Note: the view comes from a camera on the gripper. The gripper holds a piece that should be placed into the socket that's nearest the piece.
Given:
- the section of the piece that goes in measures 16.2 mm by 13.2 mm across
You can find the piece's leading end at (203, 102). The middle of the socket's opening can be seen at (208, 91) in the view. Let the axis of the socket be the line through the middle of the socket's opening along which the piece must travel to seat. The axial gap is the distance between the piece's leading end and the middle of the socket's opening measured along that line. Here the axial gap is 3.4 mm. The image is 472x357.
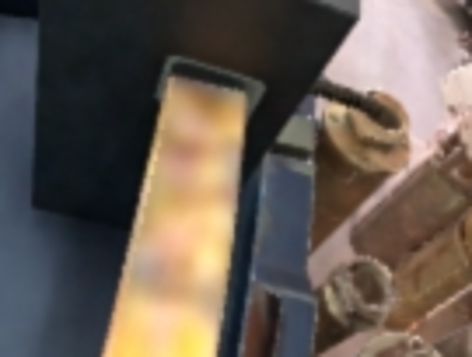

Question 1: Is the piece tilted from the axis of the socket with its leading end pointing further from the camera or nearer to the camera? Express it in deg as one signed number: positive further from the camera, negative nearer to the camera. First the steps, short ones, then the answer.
If it were straight, the piece would be seen about 52° from end-on
It's seen about 43° from end-on
Its tail end leans 52 - 43 = 9° nearer to the camera, so its leading end points further from the camera
Answer: 9
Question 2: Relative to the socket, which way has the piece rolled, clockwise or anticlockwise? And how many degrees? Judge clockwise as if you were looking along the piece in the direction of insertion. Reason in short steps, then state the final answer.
Across its leading end, its midline runs from (165, 93) to (242, 112)
Matched to the socket, that would run from (165, 90) to (241, 114)
So it's rolled about 5° anticlockwise
Answer: Anticlockwise, 5°
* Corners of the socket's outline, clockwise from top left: (174, 58), (260, 85), (239, 122), (160, 98)
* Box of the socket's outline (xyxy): [160, 58, 260, 122]
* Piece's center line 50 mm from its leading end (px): (165, 308)
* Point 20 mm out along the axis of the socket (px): (195, 168)
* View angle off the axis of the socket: 51°
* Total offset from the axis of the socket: 0.6 mm
